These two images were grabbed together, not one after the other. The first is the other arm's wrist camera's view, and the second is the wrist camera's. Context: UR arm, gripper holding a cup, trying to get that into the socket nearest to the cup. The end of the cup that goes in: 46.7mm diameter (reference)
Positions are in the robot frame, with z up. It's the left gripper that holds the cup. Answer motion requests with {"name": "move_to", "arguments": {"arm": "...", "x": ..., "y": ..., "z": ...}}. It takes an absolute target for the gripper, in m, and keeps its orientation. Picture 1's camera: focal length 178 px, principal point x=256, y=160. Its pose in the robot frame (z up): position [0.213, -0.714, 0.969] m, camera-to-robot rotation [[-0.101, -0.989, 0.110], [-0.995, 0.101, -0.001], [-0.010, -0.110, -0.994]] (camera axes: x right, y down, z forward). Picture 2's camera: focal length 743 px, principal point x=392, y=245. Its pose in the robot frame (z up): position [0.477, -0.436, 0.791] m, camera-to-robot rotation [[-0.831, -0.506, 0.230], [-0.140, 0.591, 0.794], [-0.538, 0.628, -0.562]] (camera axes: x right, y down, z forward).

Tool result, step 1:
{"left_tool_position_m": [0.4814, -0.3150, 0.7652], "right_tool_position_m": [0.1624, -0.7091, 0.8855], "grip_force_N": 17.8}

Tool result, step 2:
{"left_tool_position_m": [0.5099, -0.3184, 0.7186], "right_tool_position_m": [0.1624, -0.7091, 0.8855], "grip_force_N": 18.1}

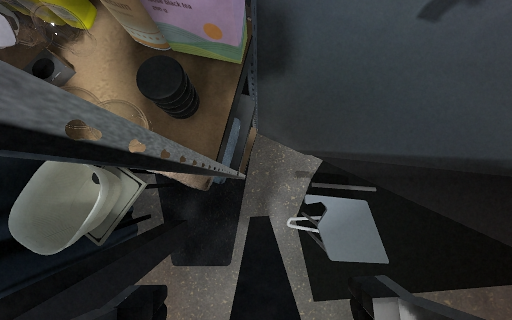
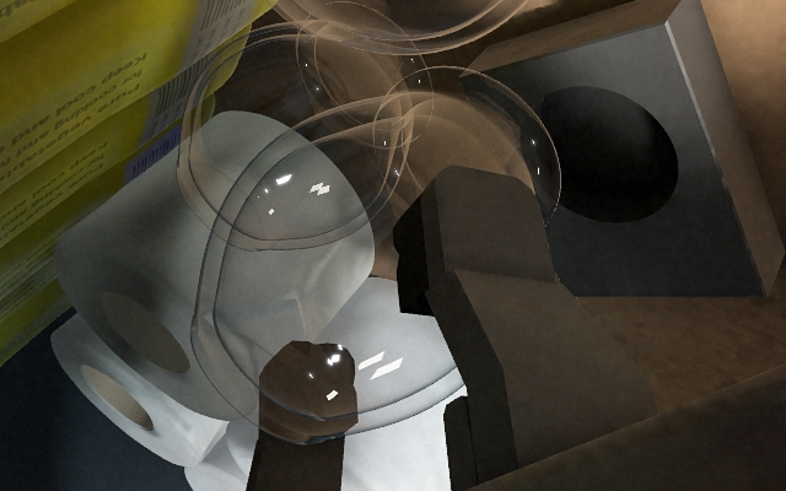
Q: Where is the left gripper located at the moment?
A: [0.5099, -0.3184, 0.7186]

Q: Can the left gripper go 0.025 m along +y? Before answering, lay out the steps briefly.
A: Now at [0.5099, -0.3184, 0.7186]
Move by [0.0000, 0.0250, 0.0000]
x: 0.5099 + 0.0000 = 0.5099
y: -0.3184 + 0.0250 = -0.2934
z: 0.7186 + 0.0000 = 0.7186
Answer: {"name": "move_to", "arguments": {"arm": "left", "x": 0.5099, "y": -0.2934, "z": 0.7186}}
